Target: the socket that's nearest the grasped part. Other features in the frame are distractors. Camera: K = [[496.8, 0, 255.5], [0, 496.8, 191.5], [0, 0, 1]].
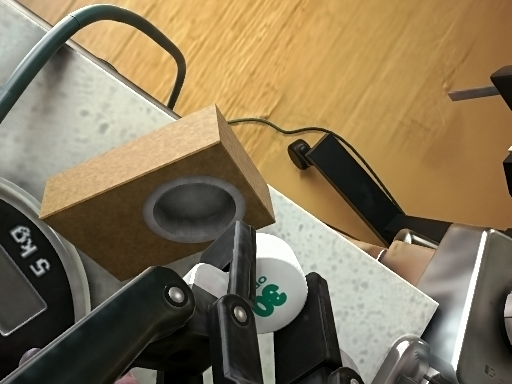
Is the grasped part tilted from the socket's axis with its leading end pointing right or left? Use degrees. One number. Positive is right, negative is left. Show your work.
Leading end at (255, 272)
10 mm back along its center line: (260, 287)
If it were straight, that would be at (259, 296)
The difference has a component of 1.7 px right
At about 3.0 px/mm, that's 1.7 / 3.0 = 0.6 mm
Its tail end leans asin(0.6 / 10) = 3° that way, so its leading end points left
=> -3
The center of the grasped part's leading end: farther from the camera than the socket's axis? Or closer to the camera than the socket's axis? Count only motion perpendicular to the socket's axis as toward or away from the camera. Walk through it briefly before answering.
Leading end at (255, 272), socket at (195, 211)
Gap along the axis ≈ 32.9 mm
Pushed straight in, it lands at (243, 202)
Its miss has a component of 3.8 px closer to the camera
Scale that way ≈ 1.68 px/mm
Offset = 3.8 / 1.68 = 2.3 mm
=> closer
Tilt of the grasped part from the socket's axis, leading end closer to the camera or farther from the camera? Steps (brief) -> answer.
If it were straight, the grasped part would be seen about 57° from end-on
It's seen about 32° from end-on
Its tail end leans 57 - 32 = 25° closer to the camera, so its leading end points farther from the camera
=> farther
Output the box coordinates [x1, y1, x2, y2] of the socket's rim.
[153, 182, 236, 237]
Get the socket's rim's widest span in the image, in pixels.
83 px
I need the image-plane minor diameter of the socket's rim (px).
54 px
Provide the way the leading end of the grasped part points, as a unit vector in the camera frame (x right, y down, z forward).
[-0.17, -0.36, 0.92]
